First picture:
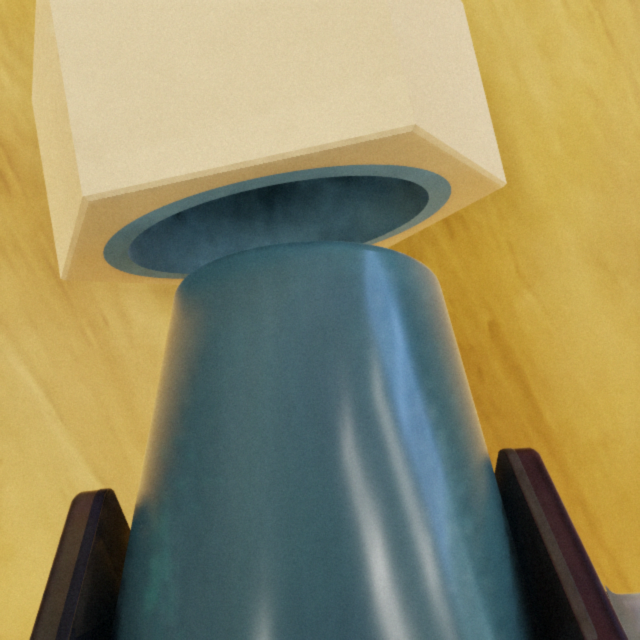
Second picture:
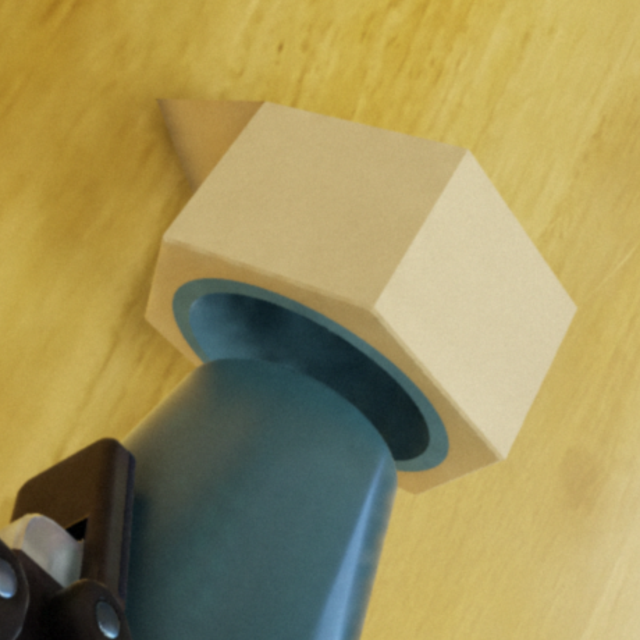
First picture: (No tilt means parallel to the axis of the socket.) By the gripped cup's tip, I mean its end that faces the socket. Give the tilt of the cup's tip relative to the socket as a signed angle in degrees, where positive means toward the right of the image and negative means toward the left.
+8.3°

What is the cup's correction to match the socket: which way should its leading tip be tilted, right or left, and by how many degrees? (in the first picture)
Left, 8.3 degrees

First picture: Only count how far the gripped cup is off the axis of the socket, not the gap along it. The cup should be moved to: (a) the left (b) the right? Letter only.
a

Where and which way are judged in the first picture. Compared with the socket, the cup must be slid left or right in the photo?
Left

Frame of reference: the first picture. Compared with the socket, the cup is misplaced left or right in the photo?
Right

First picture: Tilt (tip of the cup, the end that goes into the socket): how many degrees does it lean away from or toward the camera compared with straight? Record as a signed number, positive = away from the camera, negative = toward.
13.0°

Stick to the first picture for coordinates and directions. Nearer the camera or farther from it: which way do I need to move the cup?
Farther from it.
